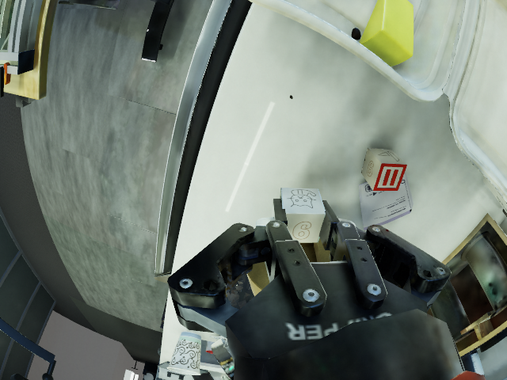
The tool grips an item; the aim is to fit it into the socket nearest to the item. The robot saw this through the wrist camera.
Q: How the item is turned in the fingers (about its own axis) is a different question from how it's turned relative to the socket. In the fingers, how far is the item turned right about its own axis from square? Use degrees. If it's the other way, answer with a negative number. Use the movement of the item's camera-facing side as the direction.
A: -1.5
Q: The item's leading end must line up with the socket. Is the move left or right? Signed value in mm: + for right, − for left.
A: 1.2
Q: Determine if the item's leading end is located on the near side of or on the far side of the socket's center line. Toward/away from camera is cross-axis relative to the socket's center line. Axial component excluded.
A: far side
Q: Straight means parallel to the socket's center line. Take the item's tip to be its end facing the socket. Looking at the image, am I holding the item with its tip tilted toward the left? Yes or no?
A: Yes
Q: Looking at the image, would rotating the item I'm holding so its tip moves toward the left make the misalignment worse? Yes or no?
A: Yes
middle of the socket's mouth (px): (298, 250)
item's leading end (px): (297, 229)
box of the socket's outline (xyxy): [278, 233, 321, 267]
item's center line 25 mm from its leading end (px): (301, 204)
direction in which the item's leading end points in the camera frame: [0.00, 0.82, 0.58]
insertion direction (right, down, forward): [0.14, 0.81, 0.57]
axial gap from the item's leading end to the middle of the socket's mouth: 23.8 mm
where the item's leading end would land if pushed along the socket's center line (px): (297, 247)
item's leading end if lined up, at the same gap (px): (298, 231)
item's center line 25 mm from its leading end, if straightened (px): (296, 205)
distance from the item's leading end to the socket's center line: 2.8 mm
